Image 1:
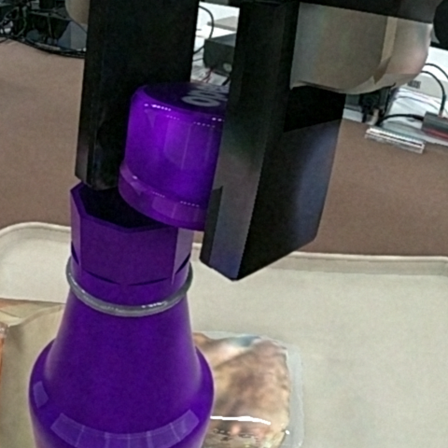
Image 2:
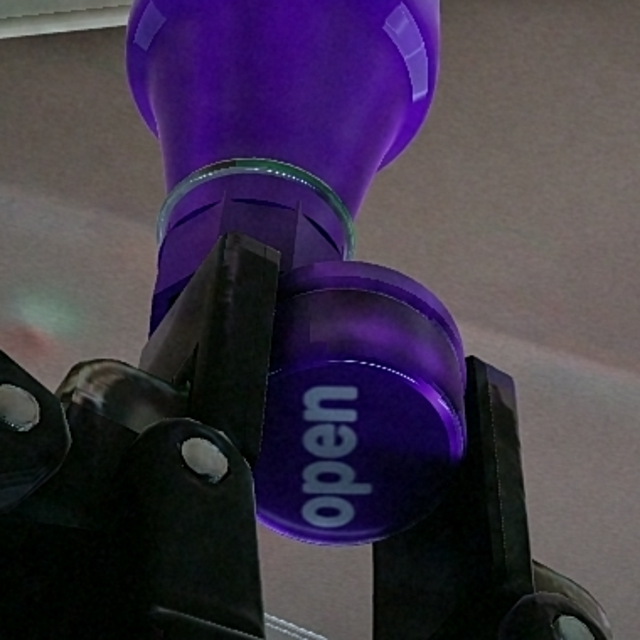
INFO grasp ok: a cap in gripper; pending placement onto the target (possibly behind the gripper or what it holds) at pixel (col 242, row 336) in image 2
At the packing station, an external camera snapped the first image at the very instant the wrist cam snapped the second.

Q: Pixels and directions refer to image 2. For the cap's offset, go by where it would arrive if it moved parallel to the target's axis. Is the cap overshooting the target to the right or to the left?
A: right
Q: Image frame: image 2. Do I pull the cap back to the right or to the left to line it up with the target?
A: left
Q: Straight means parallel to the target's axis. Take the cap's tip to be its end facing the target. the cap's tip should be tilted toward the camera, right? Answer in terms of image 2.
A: yes
